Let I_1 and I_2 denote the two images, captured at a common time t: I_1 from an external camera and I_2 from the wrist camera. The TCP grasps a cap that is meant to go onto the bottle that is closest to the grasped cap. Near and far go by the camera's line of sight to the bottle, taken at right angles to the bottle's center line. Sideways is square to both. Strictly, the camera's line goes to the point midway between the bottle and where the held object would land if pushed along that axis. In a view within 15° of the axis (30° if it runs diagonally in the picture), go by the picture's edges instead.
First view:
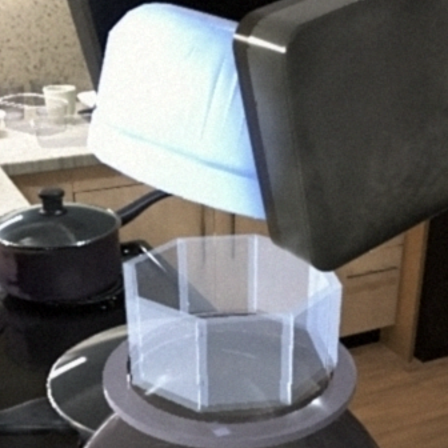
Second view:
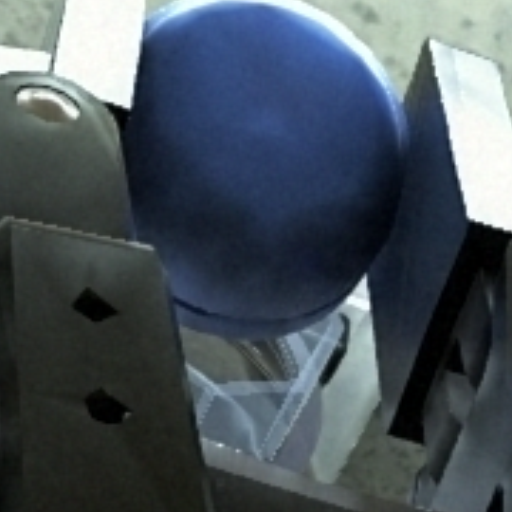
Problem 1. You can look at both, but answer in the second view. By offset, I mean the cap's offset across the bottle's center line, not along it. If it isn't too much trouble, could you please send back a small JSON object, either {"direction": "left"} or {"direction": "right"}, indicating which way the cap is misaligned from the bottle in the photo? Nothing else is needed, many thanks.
{"direction": "left"}
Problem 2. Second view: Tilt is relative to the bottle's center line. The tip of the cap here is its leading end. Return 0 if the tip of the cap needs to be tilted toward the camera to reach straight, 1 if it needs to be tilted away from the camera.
0
